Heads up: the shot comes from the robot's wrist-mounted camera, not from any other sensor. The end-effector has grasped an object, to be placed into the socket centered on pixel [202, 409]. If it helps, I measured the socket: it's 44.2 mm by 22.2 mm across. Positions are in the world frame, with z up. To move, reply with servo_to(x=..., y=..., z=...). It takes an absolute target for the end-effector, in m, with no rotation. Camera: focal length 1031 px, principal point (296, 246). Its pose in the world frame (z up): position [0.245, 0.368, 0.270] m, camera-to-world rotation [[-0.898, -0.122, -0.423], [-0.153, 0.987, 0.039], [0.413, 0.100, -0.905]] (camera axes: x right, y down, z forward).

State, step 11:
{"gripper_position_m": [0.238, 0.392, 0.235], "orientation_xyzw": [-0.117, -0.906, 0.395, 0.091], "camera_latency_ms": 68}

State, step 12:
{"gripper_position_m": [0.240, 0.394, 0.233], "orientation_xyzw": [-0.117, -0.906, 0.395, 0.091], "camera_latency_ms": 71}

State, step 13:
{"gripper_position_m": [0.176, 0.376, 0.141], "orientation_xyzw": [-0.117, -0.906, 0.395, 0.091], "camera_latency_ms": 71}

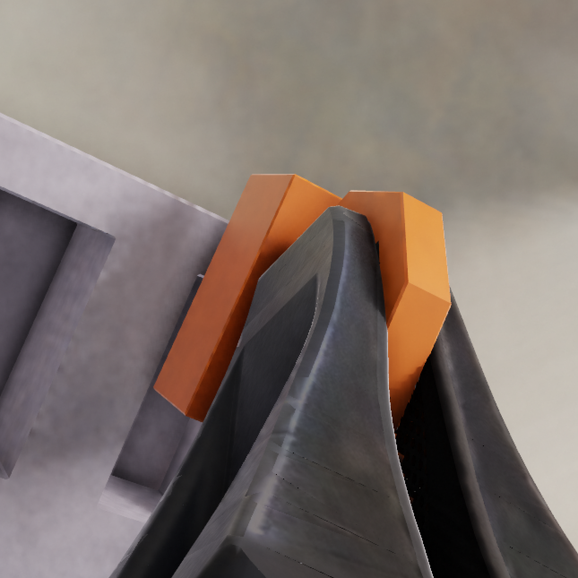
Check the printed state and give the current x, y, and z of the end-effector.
[0.176, 0.376, 0.141]
